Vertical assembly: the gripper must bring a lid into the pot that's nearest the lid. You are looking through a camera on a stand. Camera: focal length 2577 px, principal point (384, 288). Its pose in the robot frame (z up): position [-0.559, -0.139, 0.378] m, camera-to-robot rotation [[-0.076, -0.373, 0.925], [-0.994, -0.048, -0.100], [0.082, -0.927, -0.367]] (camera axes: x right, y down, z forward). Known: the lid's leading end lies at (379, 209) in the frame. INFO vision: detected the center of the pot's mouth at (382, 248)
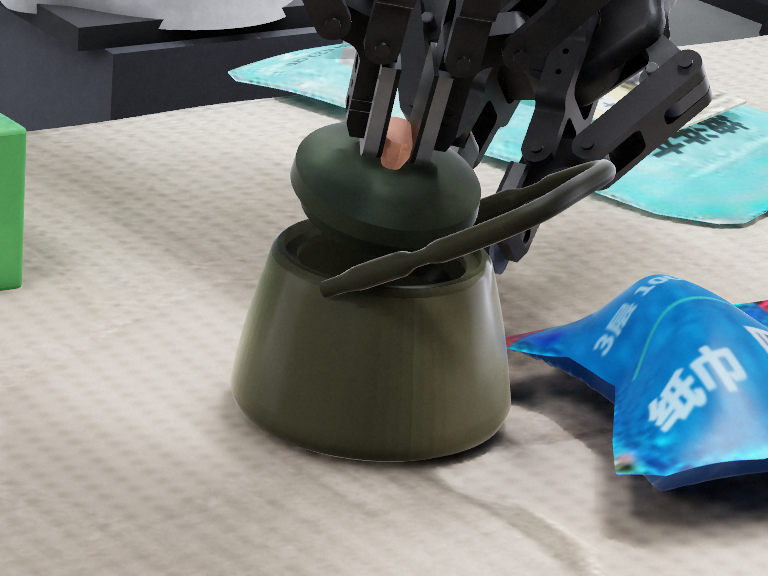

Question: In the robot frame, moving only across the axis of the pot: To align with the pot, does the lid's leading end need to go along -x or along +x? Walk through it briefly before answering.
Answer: Move right ≈ 2.3 mm, along [-0.10, -0.99, 0.00]
Move farther from the camera ≈ -3.6 mm, along [0.99, -0.10, 0.00]
x: 2.3 × -0.1 + -3.6 × 0.99 = -3.8 mm
So: -x
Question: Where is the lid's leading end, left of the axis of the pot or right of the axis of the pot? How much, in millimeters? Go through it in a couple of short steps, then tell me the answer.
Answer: Leading end at (379, 209), pot at (382, 248)
Gap along the axis ≈ 12.9 mm
Pushed straight in, it lands at (376, 244)
Its miss has a component of 6.6 px left
Scale that way ≈ 2.88 px/mm
Offset = 6.6 / 2.88 = 2.3 mm
So: Left, 2.3 mm
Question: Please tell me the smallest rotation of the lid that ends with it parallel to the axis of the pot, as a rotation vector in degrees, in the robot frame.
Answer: [-7, 15, 0]
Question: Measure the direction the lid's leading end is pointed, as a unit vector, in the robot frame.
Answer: [0.25, 0.12, -0.96]
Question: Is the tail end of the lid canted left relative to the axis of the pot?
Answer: No
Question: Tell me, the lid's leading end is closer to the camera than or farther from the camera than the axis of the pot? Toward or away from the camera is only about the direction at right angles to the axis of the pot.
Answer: Farther
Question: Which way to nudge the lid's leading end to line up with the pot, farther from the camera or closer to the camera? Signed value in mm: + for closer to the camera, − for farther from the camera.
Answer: 3.6
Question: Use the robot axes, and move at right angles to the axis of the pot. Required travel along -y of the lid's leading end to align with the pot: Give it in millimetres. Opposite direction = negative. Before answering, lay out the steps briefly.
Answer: Move right ≈ 2.3 mm, along [-0.10, -0.99, 0.00]
Move farther from the camera ≈ -3.6 mm, along [0.99, -0.10, 0.00]
y: 2.3 × -0.99 + -3.6 × -0.1 = -1.9 mm
So: 1.9
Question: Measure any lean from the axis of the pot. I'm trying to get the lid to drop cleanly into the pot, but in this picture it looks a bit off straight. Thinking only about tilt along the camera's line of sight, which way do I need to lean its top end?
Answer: Away from the camera
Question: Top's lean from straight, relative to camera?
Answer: 14° toward the camera.
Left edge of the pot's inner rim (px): (283, 240)
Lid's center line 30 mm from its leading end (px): (398, 138)
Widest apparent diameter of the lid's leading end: 161 px
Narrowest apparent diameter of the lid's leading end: 89 px
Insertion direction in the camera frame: [-0.08, 0.93, 0.37]
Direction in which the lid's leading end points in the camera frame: [-0.21, 0.79, 0.57]
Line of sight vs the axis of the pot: 69°
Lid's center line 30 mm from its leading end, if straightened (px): (386, 127)
